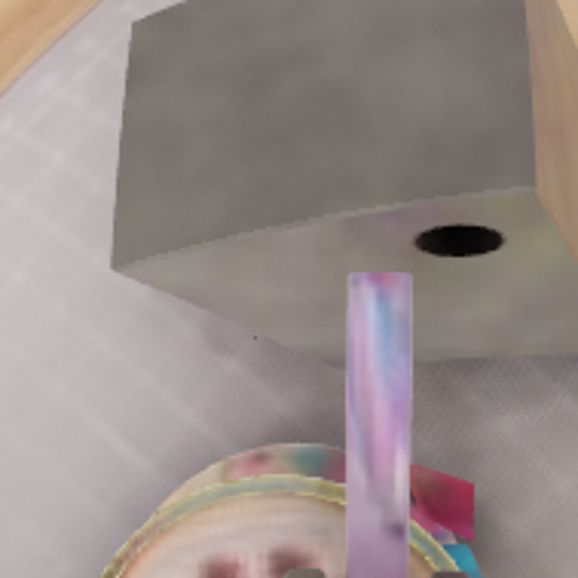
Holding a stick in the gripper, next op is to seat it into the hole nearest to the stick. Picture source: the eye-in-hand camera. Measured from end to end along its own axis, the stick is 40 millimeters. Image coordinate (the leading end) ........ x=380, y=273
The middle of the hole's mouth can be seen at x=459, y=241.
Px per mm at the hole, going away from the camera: 3.9
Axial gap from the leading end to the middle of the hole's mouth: 4.4 mm
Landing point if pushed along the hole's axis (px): x=380, y=231
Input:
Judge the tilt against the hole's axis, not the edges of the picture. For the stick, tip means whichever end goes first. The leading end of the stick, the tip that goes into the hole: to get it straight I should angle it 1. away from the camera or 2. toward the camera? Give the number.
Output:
1
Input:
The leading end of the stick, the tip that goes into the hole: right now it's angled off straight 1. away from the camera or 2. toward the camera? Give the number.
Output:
2
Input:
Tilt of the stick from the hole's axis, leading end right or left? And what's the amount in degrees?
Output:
Right, 1°
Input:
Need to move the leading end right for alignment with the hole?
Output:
Yes
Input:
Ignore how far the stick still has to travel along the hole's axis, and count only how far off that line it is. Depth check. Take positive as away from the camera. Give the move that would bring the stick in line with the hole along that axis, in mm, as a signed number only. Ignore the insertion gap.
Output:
+2.6
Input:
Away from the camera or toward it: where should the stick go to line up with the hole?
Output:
Away from it
